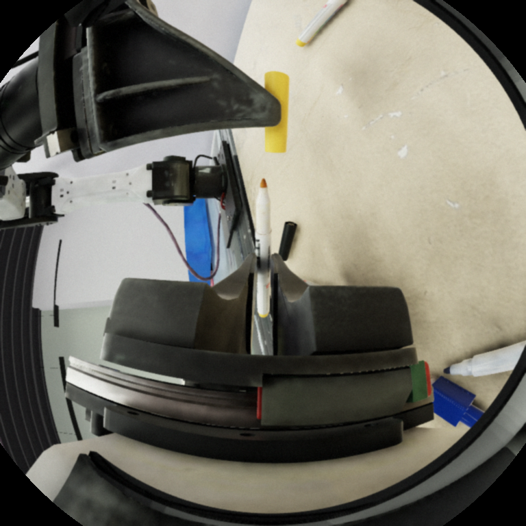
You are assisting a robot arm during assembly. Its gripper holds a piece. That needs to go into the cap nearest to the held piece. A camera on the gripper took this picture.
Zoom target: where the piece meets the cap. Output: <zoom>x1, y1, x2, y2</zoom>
<zoom>210, 100, 340, 230</zoom>
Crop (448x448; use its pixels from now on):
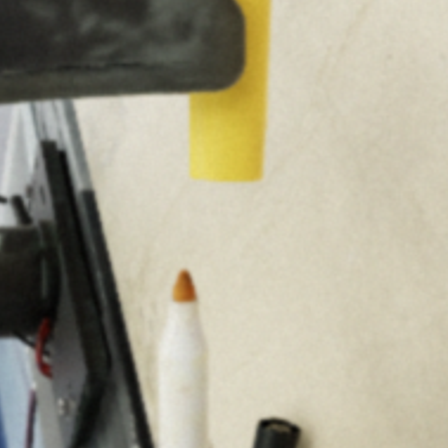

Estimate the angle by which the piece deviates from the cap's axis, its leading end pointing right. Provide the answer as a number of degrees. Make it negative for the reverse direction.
0.2

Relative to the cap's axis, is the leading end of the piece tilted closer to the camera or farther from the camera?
closer

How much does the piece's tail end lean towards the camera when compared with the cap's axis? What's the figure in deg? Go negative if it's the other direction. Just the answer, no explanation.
-11.9

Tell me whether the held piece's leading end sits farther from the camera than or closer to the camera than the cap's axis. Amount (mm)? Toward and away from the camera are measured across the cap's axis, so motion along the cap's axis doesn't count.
Unclear from this view: somewhere between 11 mm closer and 3 mm farther. I'd look again from closer, or from another side.

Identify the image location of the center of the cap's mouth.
(226, 177)

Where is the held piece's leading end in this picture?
(184, 270)

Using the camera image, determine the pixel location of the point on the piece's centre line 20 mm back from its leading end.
(184, 381)

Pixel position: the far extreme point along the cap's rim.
(225, 174)

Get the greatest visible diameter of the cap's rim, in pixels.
64

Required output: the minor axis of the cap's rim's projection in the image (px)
7

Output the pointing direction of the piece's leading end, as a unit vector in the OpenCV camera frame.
[0.00, -0.67, -0.74]

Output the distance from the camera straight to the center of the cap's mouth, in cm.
11.6 cm

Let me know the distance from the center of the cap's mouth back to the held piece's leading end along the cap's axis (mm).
13

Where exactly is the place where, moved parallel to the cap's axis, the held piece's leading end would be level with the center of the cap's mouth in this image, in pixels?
(184, 181)
